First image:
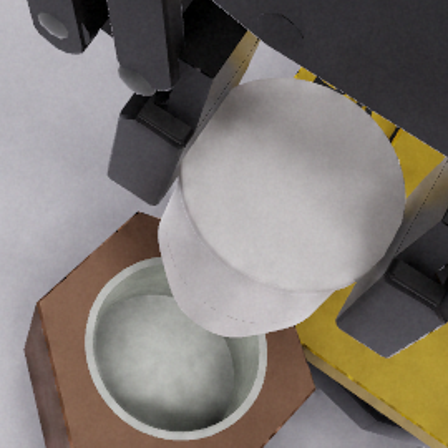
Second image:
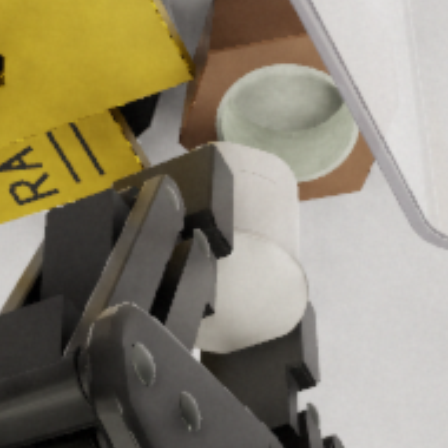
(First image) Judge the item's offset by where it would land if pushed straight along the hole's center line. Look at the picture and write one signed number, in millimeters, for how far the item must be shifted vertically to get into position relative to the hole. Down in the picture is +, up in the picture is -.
+8.3 mm
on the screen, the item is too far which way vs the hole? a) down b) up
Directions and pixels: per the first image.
b
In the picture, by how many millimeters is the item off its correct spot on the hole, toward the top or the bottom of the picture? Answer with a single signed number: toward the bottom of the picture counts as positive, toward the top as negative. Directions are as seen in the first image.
-8.3 mm
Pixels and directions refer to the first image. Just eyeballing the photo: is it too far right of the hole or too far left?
It's too far right.
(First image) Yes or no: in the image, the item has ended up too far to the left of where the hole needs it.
No
